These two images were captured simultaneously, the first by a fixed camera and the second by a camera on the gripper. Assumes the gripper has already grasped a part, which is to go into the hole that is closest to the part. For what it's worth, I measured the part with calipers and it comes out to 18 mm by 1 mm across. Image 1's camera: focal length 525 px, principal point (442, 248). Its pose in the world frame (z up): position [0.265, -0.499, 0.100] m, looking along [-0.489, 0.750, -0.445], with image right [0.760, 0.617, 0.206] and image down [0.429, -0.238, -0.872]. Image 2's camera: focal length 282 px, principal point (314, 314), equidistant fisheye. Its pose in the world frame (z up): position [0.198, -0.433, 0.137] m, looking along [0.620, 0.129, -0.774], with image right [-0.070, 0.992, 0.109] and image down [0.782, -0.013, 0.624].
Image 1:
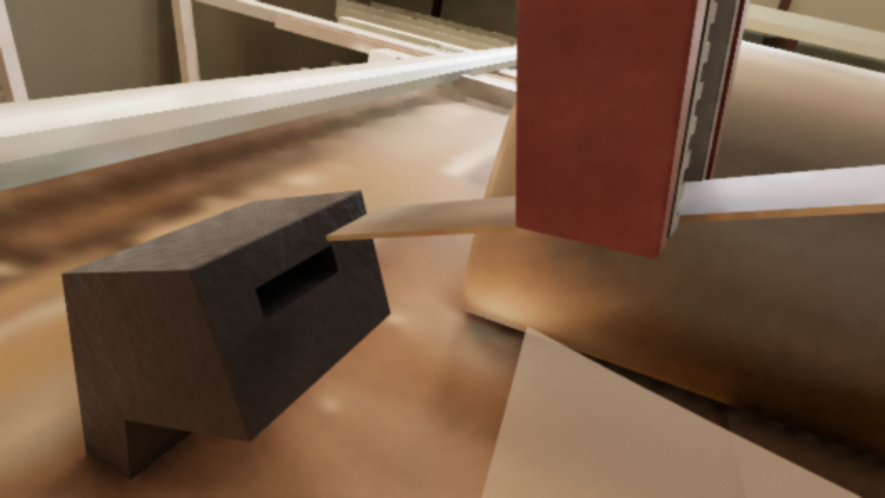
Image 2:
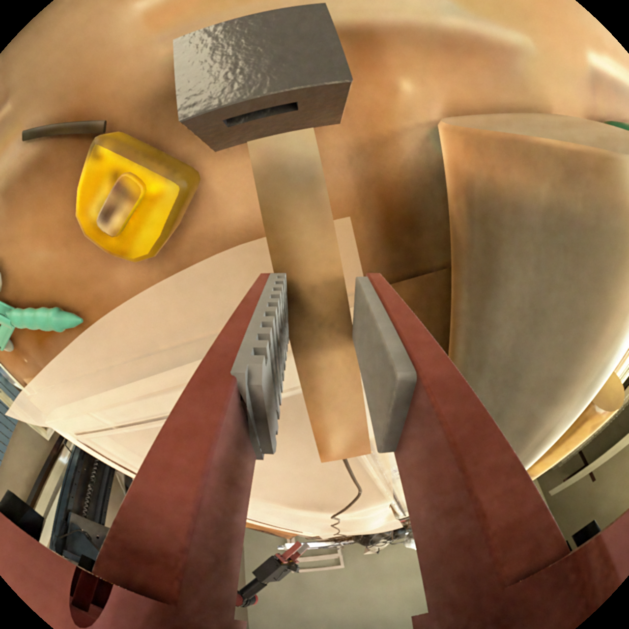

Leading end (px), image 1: (355, 223)
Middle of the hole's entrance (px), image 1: (301, 279)
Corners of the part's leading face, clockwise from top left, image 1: (325, 235), (379, 207), (380, 212), (327, 241)
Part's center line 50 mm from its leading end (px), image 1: (630, 203)
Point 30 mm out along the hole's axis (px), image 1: (433, 277)
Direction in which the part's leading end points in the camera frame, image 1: [-0.89, 0.03, 0.46]
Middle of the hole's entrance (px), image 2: (260, 114)
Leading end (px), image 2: (280, 134)
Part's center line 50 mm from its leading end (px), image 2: (316, 312)
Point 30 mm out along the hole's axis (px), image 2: (279, 201)
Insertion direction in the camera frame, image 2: [-0.20, -0.95, -0.25]
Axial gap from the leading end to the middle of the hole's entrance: 12.8 mm
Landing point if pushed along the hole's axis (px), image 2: (271, 96)
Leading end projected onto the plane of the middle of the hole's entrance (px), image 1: (303, 226)
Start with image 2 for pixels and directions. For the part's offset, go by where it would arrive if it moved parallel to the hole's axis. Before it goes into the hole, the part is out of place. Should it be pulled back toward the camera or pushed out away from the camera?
Pushed out
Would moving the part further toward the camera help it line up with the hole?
No
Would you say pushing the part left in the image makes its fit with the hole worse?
No
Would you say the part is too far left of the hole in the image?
No
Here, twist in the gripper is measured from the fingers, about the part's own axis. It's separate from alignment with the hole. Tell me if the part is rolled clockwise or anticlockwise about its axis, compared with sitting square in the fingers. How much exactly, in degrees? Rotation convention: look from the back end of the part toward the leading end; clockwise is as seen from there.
Clockwise, 1°
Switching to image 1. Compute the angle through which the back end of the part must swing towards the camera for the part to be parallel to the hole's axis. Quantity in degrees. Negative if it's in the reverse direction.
0
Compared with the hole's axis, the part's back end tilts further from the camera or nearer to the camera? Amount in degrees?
0°
